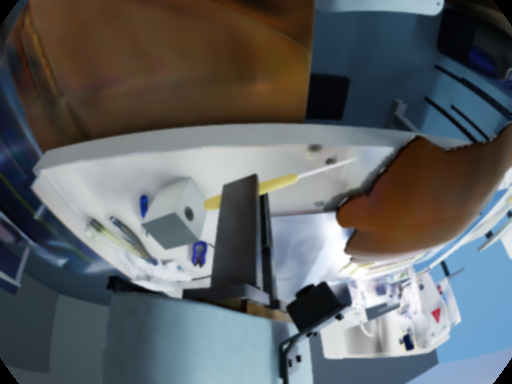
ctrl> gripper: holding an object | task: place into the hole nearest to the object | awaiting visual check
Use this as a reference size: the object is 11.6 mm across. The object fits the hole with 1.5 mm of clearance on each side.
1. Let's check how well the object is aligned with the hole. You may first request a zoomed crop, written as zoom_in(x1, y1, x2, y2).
zoom_in(150, 140, 250, 240)
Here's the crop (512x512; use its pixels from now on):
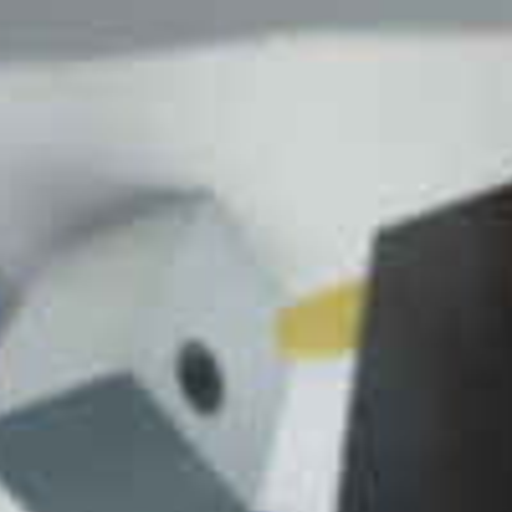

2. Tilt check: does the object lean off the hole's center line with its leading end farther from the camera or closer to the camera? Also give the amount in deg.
5° farther

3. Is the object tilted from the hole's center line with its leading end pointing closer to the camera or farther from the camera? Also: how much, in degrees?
5° farther
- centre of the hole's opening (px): (201, 377)
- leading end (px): (281, 339)
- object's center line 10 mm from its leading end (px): (329, 324)
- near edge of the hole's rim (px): (180, 384)
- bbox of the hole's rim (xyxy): [176, 339, 224, 415]
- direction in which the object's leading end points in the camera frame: [-0.90, 0.28, 0.32]
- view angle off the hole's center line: 57°
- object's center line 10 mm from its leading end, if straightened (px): (331, 322)
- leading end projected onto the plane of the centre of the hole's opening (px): (189, 370)
